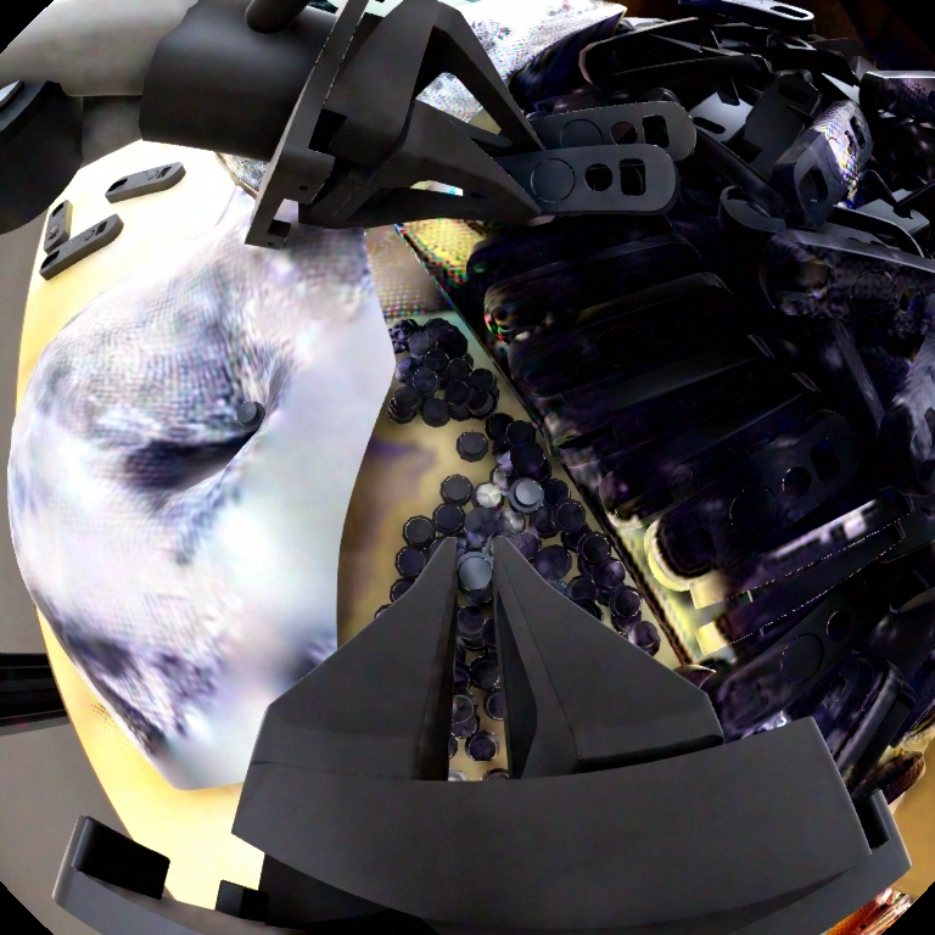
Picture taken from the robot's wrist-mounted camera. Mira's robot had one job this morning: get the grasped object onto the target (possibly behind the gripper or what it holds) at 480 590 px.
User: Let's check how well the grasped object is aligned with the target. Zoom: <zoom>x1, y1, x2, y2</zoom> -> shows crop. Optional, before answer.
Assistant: <zoom>400, 500, 530, 630</zoom>
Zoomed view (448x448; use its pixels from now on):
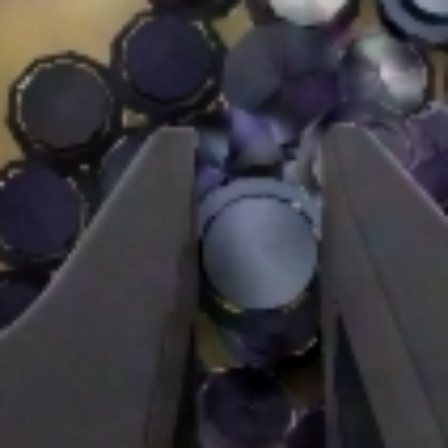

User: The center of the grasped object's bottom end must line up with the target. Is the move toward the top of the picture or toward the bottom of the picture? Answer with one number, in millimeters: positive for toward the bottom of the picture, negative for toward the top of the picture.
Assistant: 3.8

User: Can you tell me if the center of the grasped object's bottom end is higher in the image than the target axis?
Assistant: Yes

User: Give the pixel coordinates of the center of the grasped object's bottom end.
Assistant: (257, 257)

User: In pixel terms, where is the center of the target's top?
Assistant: (278, 311)

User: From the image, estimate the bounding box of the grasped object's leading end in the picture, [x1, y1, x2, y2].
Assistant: [179, 180, 336, 335]

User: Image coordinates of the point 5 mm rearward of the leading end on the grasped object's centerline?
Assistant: (260, 253)

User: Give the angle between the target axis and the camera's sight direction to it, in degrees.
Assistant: 4

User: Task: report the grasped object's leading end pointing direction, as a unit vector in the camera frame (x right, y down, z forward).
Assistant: [-0.02, 0.32, 0.95]

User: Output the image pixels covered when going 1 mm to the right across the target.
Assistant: 9.9

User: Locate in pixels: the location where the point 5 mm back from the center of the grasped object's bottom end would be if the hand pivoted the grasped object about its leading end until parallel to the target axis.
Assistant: (260, 253)

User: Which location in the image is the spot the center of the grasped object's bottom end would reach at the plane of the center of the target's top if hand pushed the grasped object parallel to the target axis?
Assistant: (245, 274)

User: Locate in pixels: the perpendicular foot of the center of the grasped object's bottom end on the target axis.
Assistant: (298, 303)

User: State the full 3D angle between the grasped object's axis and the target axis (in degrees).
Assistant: 1
